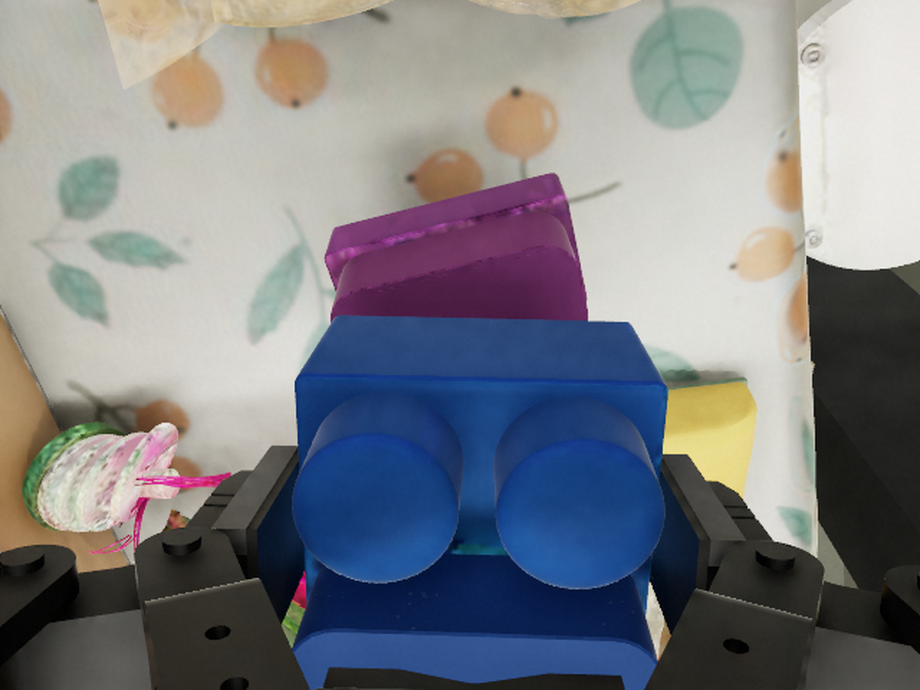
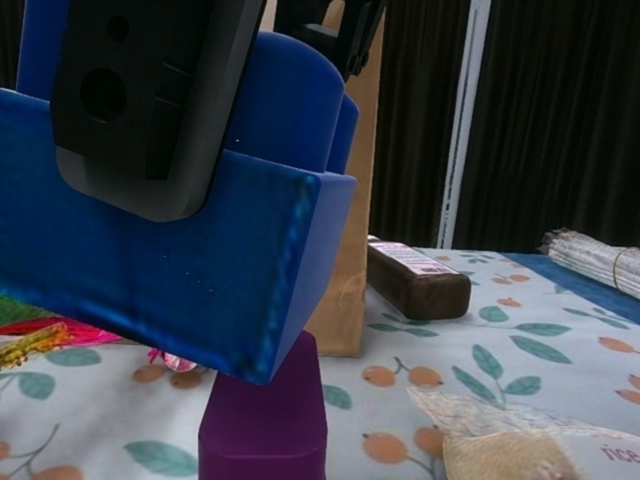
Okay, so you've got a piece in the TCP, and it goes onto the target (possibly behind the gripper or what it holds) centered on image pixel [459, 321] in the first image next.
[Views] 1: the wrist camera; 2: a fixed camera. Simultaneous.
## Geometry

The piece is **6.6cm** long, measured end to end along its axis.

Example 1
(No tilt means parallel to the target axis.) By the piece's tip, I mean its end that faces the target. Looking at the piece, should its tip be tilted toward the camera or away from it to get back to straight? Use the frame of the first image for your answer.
toward
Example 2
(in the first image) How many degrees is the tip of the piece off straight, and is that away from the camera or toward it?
11.0°, away from the camera
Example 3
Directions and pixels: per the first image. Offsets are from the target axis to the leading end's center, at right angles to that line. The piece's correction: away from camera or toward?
Toward the camera.
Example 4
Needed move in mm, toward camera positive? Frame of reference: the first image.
20.9 mm
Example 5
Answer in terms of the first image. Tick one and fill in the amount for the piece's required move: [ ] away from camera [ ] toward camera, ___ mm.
Toward camera, 20.9 mm
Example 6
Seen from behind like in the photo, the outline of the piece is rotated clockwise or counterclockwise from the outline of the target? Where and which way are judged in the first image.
clockwise
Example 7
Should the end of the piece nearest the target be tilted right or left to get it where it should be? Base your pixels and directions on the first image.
left
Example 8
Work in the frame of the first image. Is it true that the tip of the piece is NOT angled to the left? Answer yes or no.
yes
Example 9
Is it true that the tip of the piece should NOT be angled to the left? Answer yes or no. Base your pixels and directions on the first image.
no
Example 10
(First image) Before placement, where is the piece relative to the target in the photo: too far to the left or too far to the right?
It's too far to the right.
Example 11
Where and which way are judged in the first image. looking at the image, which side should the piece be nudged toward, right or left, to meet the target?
left
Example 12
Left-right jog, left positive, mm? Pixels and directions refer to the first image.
2.6 mm
